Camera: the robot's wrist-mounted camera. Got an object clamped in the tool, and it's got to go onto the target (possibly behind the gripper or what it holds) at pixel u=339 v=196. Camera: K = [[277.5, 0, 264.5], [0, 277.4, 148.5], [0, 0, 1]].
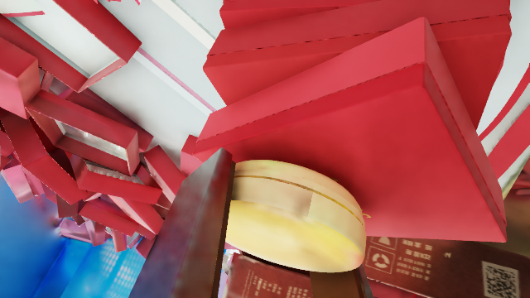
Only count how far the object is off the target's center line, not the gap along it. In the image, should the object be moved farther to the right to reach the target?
Yes

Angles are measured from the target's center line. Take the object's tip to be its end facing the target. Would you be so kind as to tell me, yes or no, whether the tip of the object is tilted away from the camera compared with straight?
Yes

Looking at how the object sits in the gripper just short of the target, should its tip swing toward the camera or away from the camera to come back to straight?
Its tip should swing 5° toward the camera.
